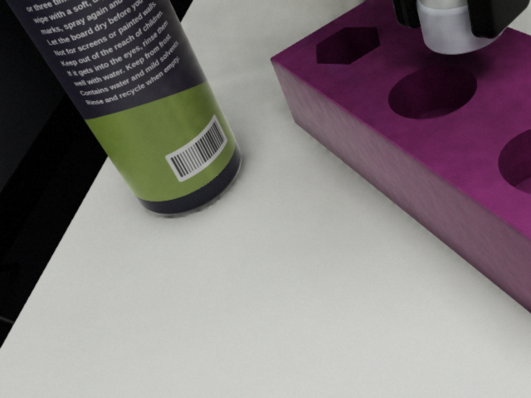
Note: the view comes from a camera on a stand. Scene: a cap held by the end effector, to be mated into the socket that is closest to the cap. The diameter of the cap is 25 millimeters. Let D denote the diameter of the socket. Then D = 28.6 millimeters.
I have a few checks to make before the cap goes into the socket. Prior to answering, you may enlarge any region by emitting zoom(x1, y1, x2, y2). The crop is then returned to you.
zoom(281, 0, 531, 250)
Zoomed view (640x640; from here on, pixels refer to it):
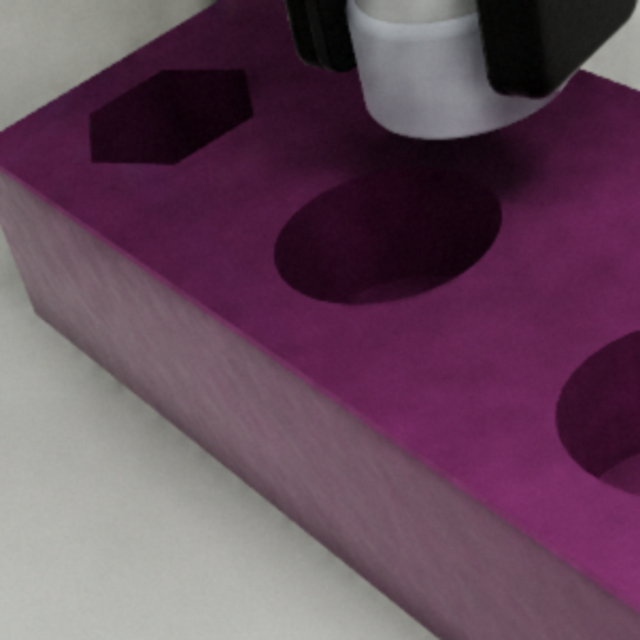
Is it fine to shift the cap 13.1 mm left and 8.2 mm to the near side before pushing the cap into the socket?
Yes. It's already straight, so go ahead.
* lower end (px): (468, 81)
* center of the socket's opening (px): (385, 233)
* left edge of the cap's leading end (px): (366, 107)
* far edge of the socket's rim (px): (376, 172)
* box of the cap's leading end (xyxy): [366, 25, 575, 140]
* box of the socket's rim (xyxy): [274, 167, 502, 304]
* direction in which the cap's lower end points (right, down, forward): [0.34, 0.70, 0.63]
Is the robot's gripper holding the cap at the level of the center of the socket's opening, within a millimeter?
no
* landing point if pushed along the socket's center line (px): (483, 174)
